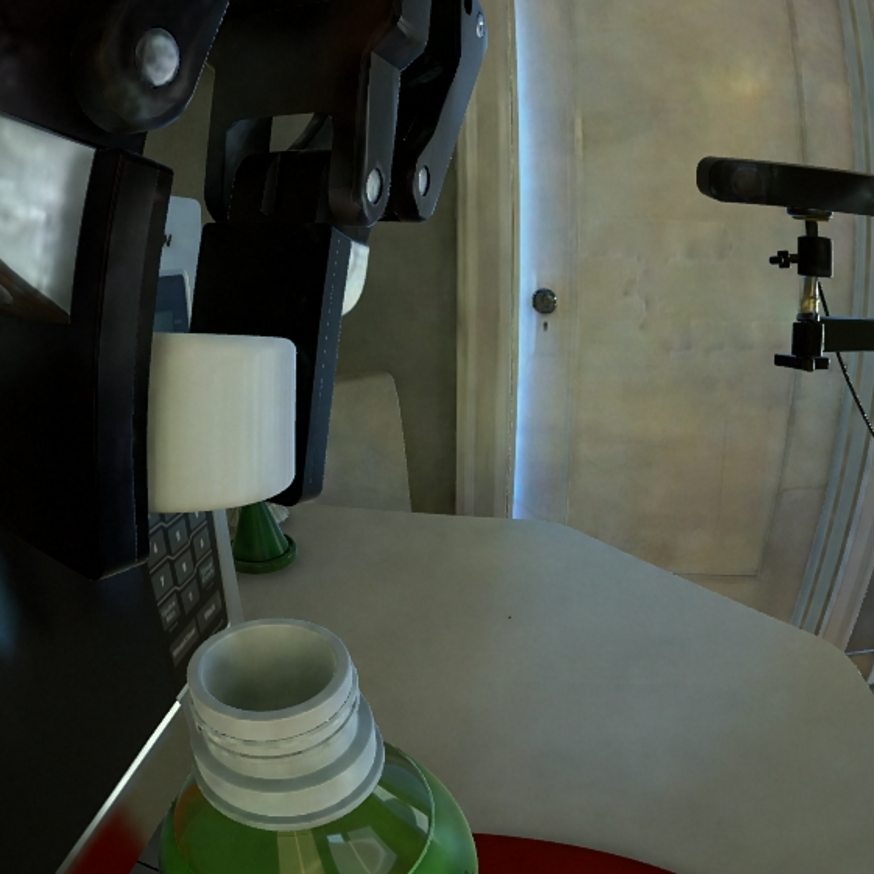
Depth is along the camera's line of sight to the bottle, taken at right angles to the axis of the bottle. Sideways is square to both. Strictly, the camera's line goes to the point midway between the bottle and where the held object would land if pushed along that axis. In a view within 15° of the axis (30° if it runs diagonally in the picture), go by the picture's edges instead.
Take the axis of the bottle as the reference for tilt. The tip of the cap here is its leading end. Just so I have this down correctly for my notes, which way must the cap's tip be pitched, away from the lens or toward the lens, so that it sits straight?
Away
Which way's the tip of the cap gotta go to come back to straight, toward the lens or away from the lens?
Away
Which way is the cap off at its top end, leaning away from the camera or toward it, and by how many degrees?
Away from the camera, 7°
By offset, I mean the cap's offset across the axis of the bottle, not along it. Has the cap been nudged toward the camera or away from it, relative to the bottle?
Toward it
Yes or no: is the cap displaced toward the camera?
Yes
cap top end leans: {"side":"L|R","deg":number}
{"side":"R","deg":7}
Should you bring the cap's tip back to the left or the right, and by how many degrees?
The right, 7°
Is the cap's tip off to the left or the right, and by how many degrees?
The left, 7°
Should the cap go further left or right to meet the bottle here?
right
